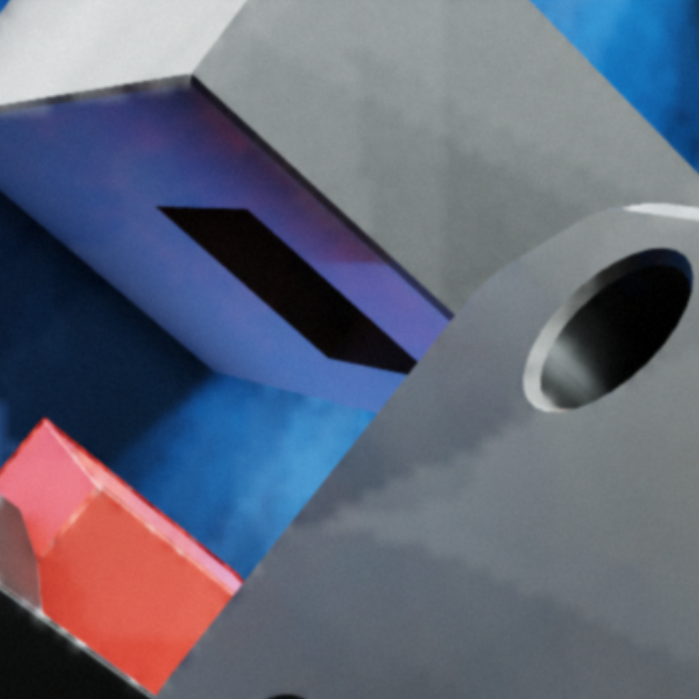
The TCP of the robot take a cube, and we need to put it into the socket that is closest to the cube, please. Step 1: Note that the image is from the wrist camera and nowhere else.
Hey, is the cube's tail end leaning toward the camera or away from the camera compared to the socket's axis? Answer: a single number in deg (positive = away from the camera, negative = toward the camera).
+7
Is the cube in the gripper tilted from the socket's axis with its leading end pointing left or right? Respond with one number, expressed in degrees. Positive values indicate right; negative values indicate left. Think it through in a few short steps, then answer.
Leading end at [176, 533]
10 mm back along its center line: [114, 605]
If it were straight, that would be at [118, 609]
The difference has a component of 5.9 px left
At about 9.58 px/mm, that's 5.9 / 9.58 = 0.6 mm
Its tail end leans asin(0.6 / 10) = 3° that way, so its leading end points right
Final answer: +3
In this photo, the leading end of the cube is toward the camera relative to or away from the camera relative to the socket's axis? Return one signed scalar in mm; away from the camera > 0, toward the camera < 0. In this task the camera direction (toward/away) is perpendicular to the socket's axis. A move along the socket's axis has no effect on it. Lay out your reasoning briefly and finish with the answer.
Leading end at [176, 533], socket at [291, 290]
Gap along the axis ≈ 32.5 mm
Pushed straight in, it lands at [361, 285]
Its miss has a component of 45.0 px toward the camera
Scale that way ≈ 2.12 px/mm
Offset = 45.0 / 2.12 = 21.2 mm
Final answer: -21.2
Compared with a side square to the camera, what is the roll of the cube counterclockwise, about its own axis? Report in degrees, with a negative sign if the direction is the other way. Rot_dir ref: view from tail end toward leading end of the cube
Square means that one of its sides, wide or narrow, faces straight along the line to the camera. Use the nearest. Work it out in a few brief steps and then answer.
Across its leading end, its midline runs from [69, 447] to [276, 614]
Square to the camera, that would run from [66, 440] to [286, 627]
So it's rolled about 23° clockwise
Final answer: -23
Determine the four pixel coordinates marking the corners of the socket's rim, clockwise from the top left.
[154, 206], [247, 208], [439, 381], [328, 358]
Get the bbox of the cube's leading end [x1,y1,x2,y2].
[43, 416, 320, 661]
